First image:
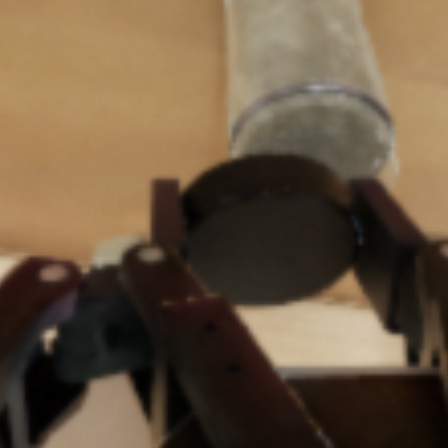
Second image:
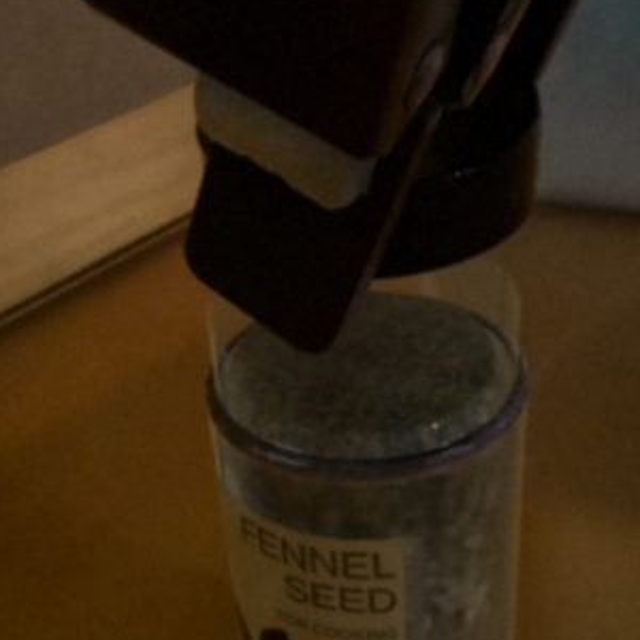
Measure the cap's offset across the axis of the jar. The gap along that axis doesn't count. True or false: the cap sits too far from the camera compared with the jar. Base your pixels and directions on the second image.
True
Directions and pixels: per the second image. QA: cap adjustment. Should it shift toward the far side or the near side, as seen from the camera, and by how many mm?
Near side, 14 mm
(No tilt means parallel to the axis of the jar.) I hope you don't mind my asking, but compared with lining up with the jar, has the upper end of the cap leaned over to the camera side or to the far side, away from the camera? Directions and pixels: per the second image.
Camera side
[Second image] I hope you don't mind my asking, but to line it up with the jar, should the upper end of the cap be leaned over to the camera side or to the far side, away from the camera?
Far side
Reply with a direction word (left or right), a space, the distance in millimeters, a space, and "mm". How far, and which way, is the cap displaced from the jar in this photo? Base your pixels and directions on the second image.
right 2 mm
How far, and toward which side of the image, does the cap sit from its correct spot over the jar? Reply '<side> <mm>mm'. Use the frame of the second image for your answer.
right 2mm
